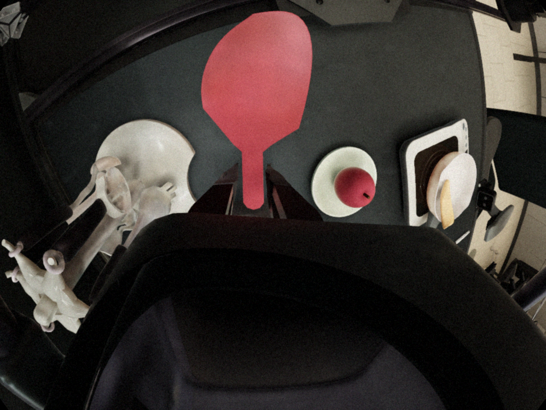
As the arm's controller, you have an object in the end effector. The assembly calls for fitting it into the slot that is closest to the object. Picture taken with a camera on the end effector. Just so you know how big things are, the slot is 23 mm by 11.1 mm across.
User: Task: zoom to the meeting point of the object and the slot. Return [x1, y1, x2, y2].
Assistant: [200, 160, 300, 260]
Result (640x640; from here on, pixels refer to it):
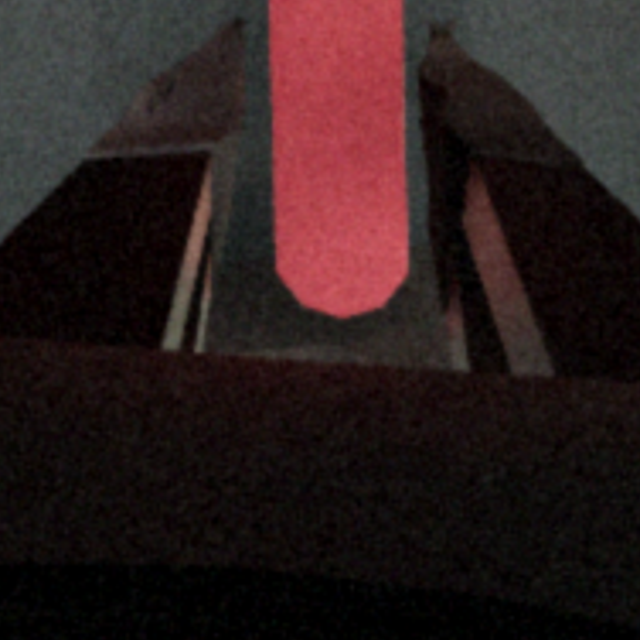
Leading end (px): (338,299)
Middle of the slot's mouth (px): (286,379)
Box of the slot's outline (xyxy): [205, 345, 366, 415]
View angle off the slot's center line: 35°
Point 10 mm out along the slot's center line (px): (285,337)
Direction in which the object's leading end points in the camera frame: [-0.10, 0.57, 0.82]
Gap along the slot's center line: 11.1 mm
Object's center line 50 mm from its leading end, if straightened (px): (347,28)
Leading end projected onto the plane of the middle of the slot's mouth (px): (337,346)
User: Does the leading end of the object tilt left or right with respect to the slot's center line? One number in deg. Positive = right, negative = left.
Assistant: -1
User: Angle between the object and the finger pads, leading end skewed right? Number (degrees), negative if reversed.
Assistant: +1
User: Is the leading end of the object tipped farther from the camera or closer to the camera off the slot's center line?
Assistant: Farther
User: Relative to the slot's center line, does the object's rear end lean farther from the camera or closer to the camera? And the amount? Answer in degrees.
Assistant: Closer, 4°
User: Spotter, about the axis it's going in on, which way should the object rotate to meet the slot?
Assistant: Counterclockwise
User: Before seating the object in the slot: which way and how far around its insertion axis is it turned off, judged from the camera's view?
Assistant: clockwise 9°
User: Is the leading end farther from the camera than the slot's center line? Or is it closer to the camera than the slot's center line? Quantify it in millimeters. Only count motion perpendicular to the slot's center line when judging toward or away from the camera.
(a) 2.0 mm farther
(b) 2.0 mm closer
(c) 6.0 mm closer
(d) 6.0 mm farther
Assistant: d
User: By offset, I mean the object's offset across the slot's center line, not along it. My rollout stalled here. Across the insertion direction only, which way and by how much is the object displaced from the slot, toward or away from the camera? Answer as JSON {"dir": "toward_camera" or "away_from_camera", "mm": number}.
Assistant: {"dir": "away_from_camera", "mm": 6.0}
